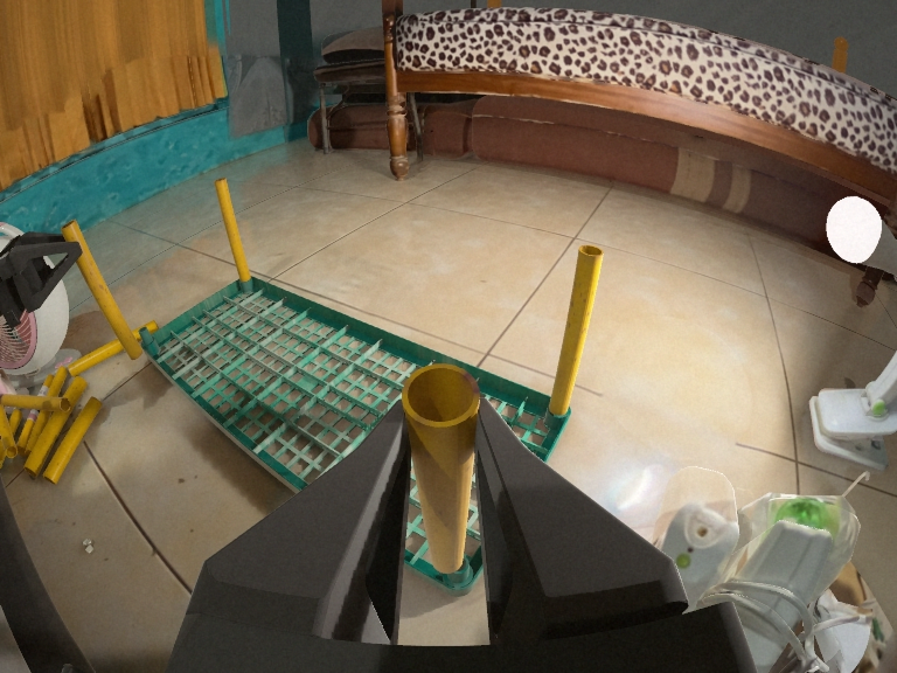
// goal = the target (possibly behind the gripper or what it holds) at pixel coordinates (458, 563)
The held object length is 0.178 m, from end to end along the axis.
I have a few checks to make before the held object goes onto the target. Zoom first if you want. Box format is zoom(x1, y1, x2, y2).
zoom(380, 490, 520, 630)
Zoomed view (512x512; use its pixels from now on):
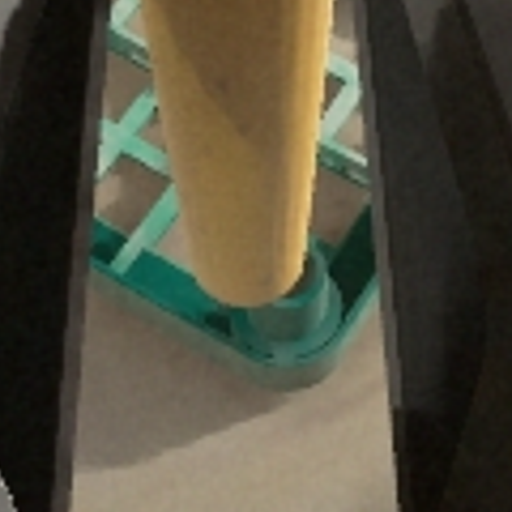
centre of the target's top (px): (286, 271)
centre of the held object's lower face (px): (246, 253)
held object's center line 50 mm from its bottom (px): (243, 176)
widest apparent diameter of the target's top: 80 px
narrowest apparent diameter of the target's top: 71 px
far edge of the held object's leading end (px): (246, 200)
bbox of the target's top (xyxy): [246, 236, 326, 307]
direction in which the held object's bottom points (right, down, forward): [0.01, 0.69, 0.72]
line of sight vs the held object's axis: 13°
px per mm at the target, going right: 5.2
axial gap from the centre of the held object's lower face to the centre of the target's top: 39 mm
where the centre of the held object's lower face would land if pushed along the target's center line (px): (249, 322)
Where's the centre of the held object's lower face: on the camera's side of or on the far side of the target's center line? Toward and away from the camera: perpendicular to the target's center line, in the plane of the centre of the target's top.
camera's side
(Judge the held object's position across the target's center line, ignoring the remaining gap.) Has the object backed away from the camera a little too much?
No
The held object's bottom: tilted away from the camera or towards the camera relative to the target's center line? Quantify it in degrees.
away, 8°
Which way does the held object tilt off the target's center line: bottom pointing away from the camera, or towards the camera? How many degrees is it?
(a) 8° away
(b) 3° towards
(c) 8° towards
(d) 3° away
a
